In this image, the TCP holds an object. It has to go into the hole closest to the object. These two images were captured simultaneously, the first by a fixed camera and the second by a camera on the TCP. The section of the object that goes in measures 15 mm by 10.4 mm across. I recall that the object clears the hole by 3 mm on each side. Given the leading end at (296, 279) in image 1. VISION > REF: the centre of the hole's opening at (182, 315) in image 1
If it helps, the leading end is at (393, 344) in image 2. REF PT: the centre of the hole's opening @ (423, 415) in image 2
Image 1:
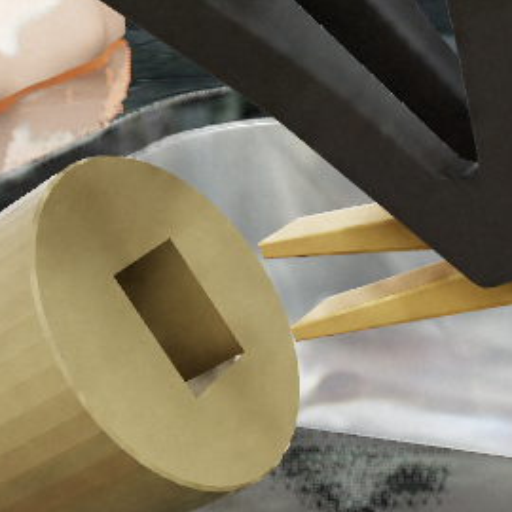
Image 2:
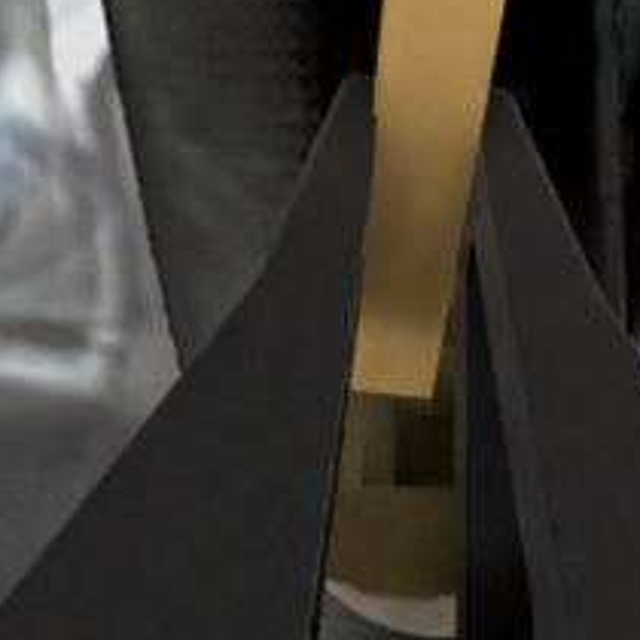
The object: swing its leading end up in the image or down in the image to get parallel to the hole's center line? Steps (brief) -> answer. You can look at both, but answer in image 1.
Leading end at (296, 279)
20 mm back along its center line: (414, 257)
If it were straight, that would be at (409, 217)
The difference has a component of 36.7 px down in the image
At about 7.48 px/mm, that's 36.7 / 7.48 = 4.9 mm
Its back end leans asin(4.9 / 20) = 14° that way, so its leading end points up in the image
Answer: Down
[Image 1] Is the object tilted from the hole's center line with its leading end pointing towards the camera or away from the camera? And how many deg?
Away, 9 degrees
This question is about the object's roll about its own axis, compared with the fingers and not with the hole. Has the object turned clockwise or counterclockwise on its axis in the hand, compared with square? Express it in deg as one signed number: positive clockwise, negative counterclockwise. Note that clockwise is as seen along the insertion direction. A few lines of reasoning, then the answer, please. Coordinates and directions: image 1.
Across its leading end, its midline runs from (278, 230) to (314, 326)
Square in the fingers, that would run from (276, 231) to (316, 325)
So it's rolled about 3° clockwise
Answer: 3
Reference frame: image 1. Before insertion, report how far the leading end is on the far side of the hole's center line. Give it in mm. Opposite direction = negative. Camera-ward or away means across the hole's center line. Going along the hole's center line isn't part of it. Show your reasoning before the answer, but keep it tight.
Image 1: leading end at (296, 279), hole at (182, 315)
Image 2: leading end at (393, 344), hole at (423, 415)
Let g be the gap along the axis, d the offset away from image 1's camera, and s the offset downward in image 1
s ≈ 3.3 mm
In image 1 it looks 16.4 mm out along the axis: 0.8 g + 0.59 d - 0.01 s = 16.4
In image 2 it looks -0.7 mm across the axis (right is positive): -0.9 d + 0.44 s = -0.7
Solving: g = 18.8 mm, d = 2.4 mm
Answer: 2.4
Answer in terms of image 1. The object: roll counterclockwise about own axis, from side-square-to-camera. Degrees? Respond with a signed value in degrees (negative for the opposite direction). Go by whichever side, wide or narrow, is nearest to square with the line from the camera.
16
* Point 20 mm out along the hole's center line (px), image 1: (285, 258)
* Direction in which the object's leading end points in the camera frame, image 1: [-0.83, 0.14, 0.54]
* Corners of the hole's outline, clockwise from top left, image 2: (369, 345), (483, 346), (480, 487), (360, 485)
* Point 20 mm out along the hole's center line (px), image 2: (407, 367)
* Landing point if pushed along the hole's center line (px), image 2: (410, 391)
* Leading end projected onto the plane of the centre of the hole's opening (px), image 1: (202, 330)
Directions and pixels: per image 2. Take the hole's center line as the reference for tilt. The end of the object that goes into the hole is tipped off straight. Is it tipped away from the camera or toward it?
toward
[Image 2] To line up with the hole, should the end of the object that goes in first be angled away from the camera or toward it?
away
